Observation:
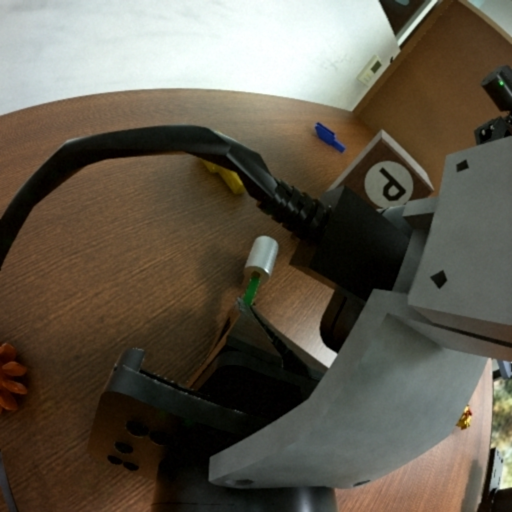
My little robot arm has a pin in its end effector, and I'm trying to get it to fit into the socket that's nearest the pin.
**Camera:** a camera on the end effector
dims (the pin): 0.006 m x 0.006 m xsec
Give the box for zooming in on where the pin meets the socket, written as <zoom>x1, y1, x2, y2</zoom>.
<zoom>200, 240, 300, 340</zoom>
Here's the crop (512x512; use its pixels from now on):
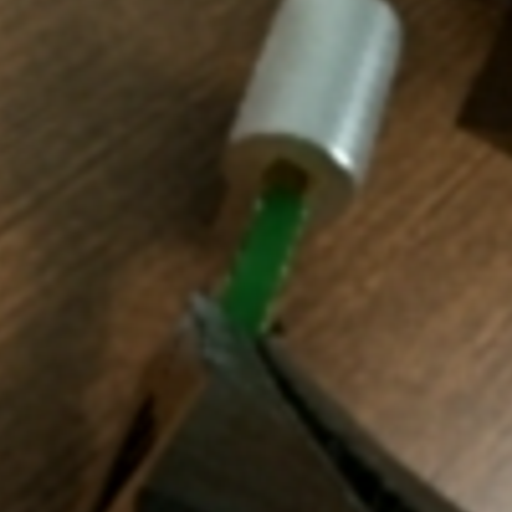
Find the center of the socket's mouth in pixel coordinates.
(289, 179)
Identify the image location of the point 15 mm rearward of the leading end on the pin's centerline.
(249, 290)
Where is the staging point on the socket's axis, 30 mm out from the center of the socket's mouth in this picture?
(224, 370)
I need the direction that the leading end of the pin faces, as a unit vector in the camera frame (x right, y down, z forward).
[0.29, -0.74, 0.61]
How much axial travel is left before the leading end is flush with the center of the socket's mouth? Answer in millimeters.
0.2 mm
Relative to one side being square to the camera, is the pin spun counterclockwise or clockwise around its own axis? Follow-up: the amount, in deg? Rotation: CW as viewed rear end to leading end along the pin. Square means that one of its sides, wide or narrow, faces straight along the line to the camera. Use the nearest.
Hard to tell from this view: probably between 28 deg clockwise and 13 deg counterclockwise. I'd look again from closer, or from another side.
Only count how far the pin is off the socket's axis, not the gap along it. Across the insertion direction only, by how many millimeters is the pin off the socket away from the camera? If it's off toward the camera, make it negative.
+3.3 mm
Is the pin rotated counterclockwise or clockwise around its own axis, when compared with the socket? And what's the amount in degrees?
Can't tell exactly from this view: probably between 4 deg clockwise and 38 deg counterclockwise. I'd look again from closer, or from another side.
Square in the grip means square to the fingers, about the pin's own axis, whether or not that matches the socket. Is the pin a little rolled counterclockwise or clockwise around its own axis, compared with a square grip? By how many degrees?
Unclear from this view: somewhere between 6 deg counterclockwise and 48 deg counterclockwise. I'd look again from closer, or from another side.
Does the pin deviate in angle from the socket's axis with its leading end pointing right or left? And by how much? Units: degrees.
right, 2 deg
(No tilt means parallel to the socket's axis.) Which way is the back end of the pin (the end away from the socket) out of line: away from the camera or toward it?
Away from the camera
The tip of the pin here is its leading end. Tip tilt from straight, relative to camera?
5° toward the camera.
